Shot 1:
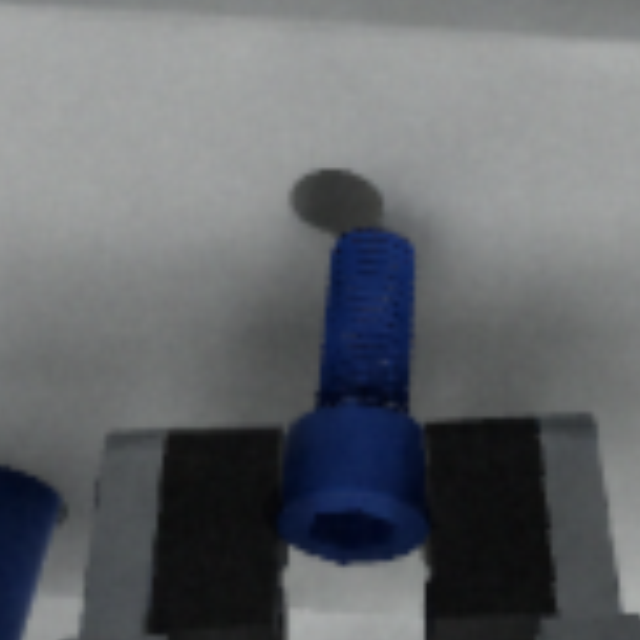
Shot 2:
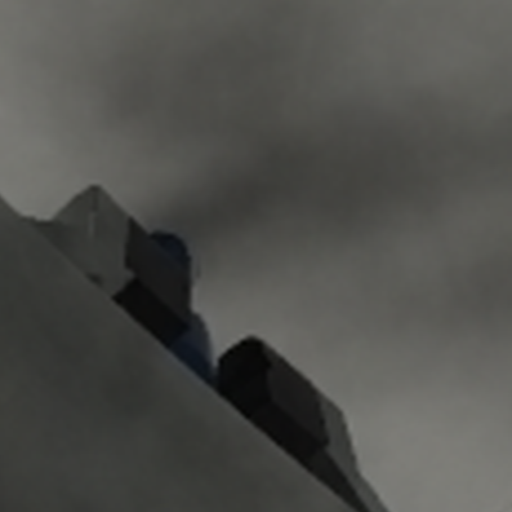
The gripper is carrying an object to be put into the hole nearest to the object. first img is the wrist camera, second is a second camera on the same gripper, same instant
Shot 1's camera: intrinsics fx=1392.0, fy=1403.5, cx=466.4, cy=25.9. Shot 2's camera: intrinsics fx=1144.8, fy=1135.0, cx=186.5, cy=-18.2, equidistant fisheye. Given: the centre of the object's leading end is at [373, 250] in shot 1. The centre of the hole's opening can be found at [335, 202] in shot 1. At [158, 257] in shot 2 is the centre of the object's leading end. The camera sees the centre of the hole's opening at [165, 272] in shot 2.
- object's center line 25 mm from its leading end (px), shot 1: [355, 491]
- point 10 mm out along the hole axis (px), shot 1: [324, 283]
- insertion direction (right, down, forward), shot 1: [0.04, -0.65, 0.76]
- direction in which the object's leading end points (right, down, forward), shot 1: [0.01, -0.70, 0.72]
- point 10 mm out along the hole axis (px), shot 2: [163, 315]
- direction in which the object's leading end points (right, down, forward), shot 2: [-0.01, -0.28, 0.96]
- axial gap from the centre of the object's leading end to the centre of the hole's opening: 3.5 mm
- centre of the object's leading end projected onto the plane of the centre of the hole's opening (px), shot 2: [159, 243]
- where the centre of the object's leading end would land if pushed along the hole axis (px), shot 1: [376, 224]
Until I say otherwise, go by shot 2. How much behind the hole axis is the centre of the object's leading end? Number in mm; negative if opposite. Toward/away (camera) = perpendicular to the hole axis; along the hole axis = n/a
-4.8
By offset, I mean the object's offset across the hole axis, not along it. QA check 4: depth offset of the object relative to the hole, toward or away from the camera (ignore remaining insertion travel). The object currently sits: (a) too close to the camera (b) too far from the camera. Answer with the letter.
a
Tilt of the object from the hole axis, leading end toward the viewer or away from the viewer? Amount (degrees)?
away, 4°
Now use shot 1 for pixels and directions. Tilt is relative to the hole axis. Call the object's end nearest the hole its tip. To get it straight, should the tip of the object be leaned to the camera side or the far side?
Lean it 4° to the far side.
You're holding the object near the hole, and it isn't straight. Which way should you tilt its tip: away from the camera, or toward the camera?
away
